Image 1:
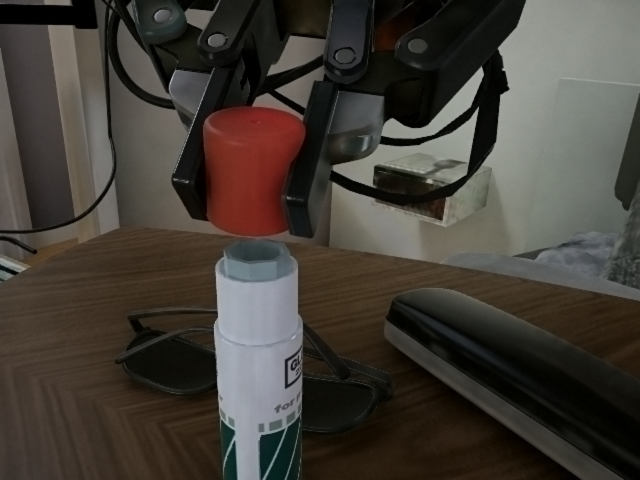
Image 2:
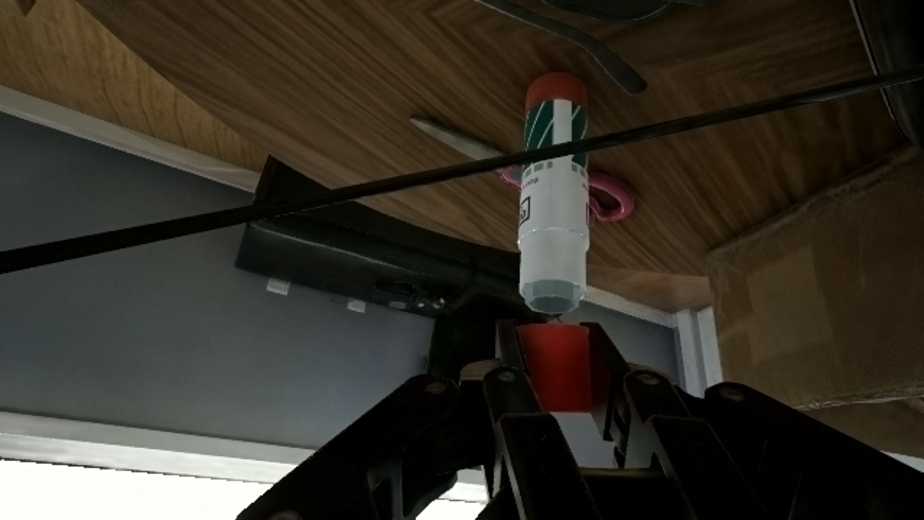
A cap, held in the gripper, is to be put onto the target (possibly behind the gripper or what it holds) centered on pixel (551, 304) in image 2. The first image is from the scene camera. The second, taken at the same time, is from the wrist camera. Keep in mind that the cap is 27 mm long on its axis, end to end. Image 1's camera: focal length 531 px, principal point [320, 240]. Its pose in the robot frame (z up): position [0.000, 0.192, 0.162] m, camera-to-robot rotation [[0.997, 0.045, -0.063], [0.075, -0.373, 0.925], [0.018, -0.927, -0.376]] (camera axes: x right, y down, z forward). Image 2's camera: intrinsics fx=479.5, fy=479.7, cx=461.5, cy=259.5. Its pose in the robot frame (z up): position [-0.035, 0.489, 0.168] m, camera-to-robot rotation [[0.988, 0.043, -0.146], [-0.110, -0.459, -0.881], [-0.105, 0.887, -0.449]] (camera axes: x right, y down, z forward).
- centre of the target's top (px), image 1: [256, 250]
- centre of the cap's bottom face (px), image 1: [254, 212]
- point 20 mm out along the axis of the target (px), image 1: [254, 181]
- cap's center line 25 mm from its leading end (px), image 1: [255, 126]
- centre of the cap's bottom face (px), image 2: [549, 330]
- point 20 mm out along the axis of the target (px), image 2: [550, 360]
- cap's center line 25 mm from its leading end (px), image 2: [552, 407]
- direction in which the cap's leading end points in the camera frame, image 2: [0.02, -0.95, 0.31]
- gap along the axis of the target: 10 mm
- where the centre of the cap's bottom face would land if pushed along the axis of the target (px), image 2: [550, 302]
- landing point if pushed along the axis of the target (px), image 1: [255, 246]

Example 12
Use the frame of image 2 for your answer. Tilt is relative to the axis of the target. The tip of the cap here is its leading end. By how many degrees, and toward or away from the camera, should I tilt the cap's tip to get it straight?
10 degrees, away from the camera.

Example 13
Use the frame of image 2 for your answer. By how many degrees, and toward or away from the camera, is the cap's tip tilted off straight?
10 degrees, toward the camera.

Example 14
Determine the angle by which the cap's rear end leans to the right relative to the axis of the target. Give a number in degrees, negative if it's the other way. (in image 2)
3

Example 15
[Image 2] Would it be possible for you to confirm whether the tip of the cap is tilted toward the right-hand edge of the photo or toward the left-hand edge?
It is tilted toward the left-hand edge.

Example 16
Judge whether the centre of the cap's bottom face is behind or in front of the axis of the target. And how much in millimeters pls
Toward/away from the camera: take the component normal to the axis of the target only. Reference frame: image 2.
in front, 2 mm

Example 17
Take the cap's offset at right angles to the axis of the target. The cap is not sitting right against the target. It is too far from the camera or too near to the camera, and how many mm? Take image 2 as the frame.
Too near to the camera, by 2 mm.
